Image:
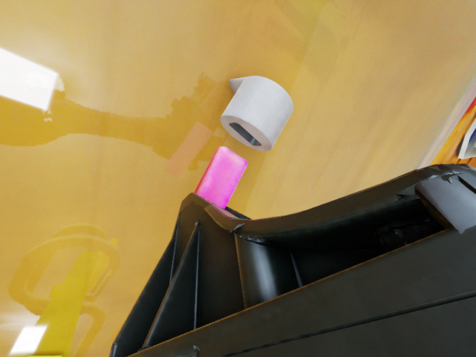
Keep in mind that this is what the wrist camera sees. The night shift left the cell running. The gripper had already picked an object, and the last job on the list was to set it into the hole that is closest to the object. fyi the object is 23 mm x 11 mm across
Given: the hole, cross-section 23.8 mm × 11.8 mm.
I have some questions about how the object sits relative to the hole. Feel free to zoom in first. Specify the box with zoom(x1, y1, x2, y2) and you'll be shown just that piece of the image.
zoom(170, 80, 290, 200)
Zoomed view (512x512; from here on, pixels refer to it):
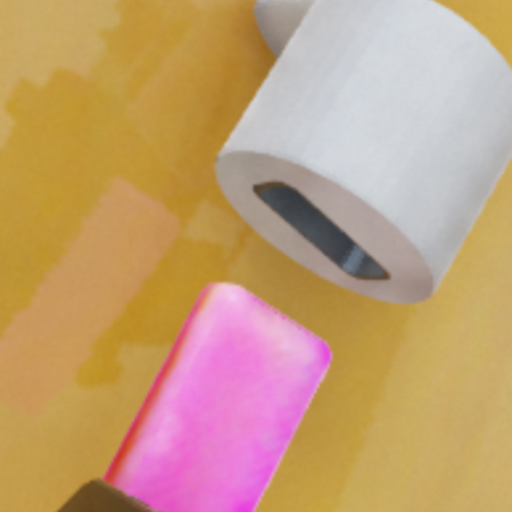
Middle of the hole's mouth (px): [322, 233]
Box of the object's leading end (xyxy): [206, 275, 341, 349]
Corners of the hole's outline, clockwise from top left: [253, 191], [289, 184], [390, 276], [350, 275]
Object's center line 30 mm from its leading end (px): [187, 481]
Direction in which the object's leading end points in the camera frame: [0.46, -0.89, 0.06]
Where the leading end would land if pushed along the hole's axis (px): [325, 228]

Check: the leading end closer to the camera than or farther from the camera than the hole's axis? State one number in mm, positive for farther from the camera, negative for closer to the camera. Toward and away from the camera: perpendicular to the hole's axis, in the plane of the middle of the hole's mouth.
-3.1

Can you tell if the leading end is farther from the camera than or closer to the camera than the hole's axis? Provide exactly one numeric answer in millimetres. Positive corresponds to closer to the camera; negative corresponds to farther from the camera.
+3.1

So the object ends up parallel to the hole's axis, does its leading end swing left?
No

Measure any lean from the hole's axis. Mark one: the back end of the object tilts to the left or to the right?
right
